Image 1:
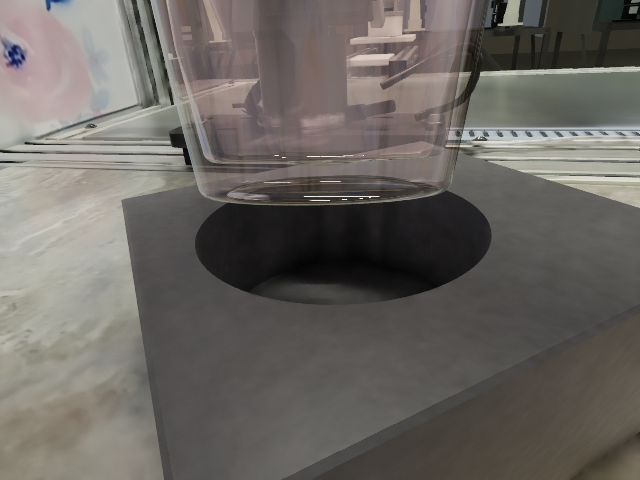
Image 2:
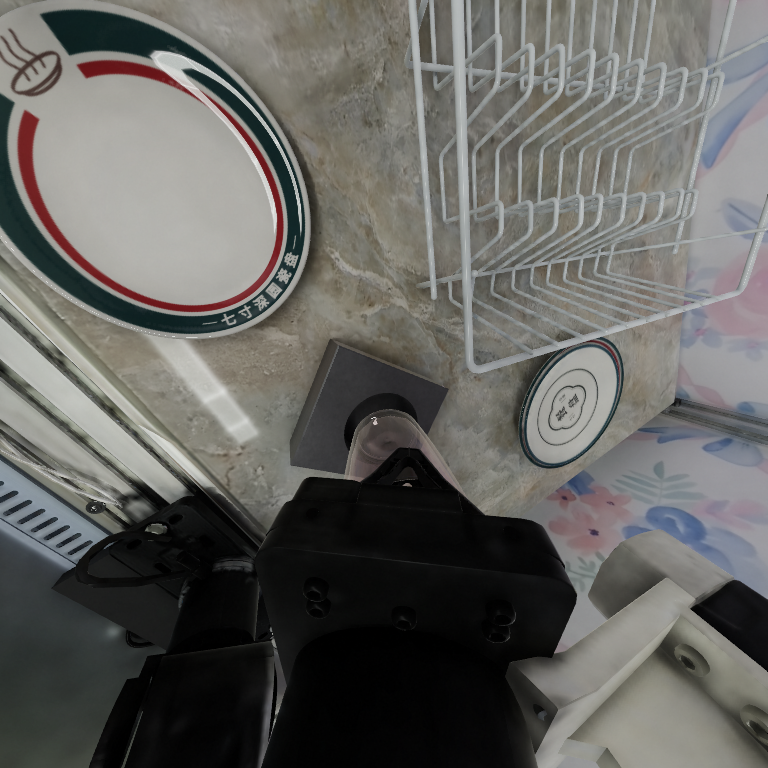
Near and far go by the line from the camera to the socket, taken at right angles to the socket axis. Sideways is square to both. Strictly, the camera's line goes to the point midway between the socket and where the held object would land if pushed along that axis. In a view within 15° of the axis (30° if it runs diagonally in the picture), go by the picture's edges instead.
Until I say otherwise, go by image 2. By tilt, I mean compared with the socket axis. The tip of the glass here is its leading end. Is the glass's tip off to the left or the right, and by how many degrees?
The right, 15.6°
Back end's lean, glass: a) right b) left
b
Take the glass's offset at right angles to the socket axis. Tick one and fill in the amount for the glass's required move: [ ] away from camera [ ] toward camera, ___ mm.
Toward camera, 3.7 mm
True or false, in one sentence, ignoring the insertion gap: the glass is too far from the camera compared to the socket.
True, it is too far from the camera.
